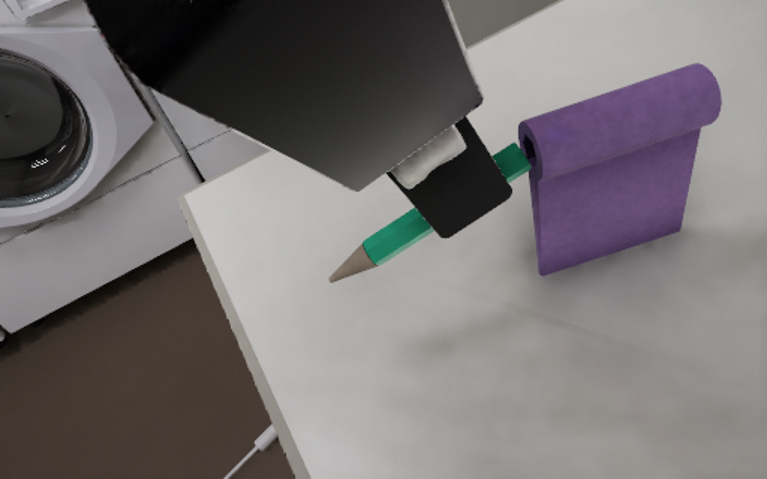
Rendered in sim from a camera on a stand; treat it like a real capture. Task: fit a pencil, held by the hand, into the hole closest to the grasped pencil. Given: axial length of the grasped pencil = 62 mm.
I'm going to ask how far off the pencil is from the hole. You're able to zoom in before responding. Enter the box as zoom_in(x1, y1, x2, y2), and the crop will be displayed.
zoom_in(450, 70, 600, 220)
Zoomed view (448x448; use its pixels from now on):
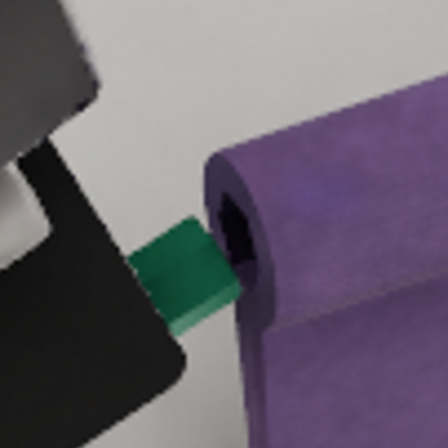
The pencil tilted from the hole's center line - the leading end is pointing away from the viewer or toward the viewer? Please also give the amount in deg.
Toward, 11°
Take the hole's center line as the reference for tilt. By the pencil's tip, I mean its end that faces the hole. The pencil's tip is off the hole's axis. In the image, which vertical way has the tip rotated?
Up
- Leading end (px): (219, 253)
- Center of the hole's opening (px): (238, 242)
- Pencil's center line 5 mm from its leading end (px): (169, 286)
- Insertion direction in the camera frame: [0.95, -0.32, -0.01]
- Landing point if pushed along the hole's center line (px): (238, 246)
